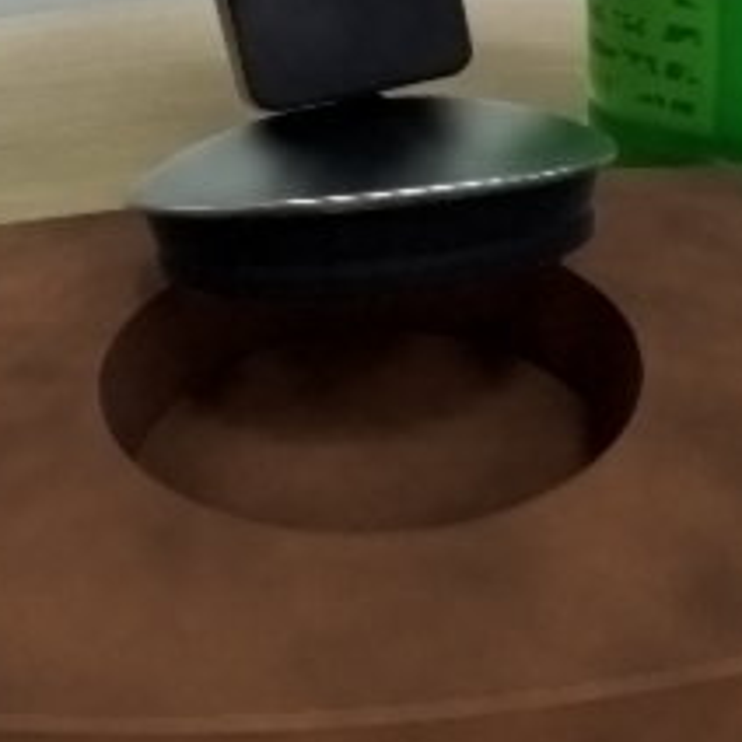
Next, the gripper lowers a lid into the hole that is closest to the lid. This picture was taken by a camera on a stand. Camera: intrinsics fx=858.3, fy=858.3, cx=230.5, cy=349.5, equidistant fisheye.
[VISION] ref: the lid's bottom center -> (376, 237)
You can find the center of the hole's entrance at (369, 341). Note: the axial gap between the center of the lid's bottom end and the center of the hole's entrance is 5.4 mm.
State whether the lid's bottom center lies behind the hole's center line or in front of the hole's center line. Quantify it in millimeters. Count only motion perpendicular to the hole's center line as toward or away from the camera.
11.8 mm behind

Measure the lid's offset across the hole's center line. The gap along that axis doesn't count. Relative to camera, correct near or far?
Near

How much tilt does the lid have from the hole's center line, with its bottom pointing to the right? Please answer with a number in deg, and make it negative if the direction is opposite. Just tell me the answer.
+3

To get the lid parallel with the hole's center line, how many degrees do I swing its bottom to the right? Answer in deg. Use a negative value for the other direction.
-3

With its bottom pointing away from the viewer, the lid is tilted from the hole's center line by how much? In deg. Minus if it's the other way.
-13

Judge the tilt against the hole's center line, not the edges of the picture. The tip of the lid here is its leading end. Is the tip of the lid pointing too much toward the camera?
Yes
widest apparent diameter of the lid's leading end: 440 px
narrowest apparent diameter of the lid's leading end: 94 px
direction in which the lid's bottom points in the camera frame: [0.14, 0.94, 0.31]
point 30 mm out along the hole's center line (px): (347, 26)
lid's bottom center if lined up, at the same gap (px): (366, 291)
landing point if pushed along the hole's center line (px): (379, 283)
